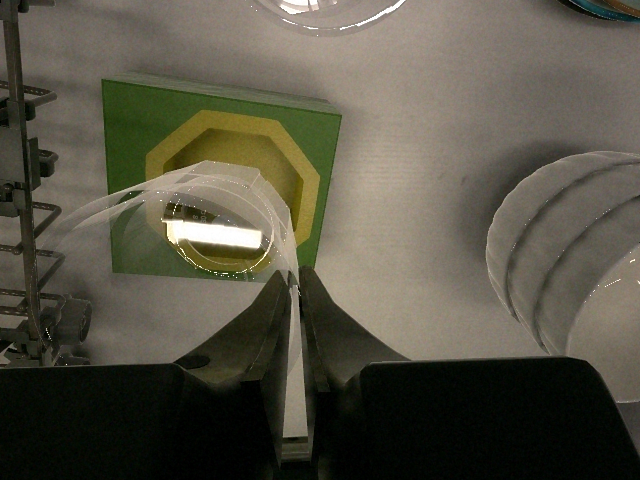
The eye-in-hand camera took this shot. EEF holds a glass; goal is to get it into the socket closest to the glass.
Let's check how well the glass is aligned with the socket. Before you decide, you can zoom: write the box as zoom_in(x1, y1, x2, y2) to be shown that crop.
zoom_in(30, 100, 410, 480)
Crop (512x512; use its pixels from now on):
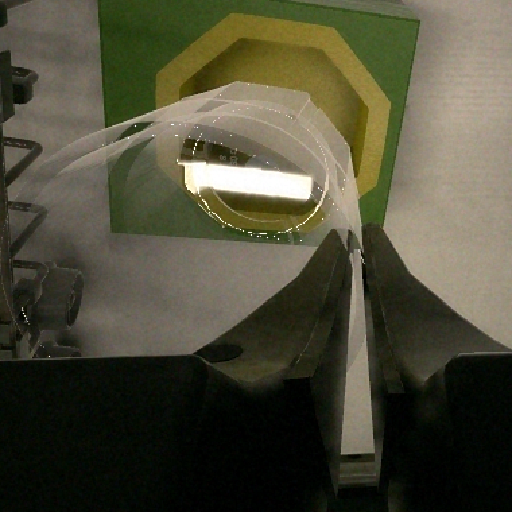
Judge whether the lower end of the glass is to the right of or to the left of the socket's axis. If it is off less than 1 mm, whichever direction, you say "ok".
left
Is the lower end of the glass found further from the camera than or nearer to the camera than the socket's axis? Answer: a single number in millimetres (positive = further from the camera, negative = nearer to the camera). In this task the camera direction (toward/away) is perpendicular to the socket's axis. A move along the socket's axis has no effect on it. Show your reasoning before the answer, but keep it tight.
Leading end at [265, 165], socket at [274, 133]
Gap along the axis ≈ 5.8 mm
Pushed straight in, it lands at [266, 159]
Its miss has a component of 27.0 px further from the camera
Scale that way ≈ 2.41 px/mm
Offset = 27.0 / 2.41 = 11.2 mm
Answer: 11.2
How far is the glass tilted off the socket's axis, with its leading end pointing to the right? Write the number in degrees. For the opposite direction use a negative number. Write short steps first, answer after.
Leading end at [265, 165]
50 mm back along its center line: [232, 223]
If it were straight, that would be at [254, 234]
The difference has a component of 23.5 px to the left
At about 3.47 px/mm, that's 23.5 / 3.47 = 6.8 mm
Its rear end leans asin(6.8 / 50) = 8° that way, so its leading end points to the right
Answer: 8
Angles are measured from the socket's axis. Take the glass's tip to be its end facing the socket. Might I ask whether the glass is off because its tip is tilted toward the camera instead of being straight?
No
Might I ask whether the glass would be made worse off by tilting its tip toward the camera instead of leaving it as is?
No
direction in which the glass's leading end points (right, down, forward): [-0.01, -0.38, 0.93]
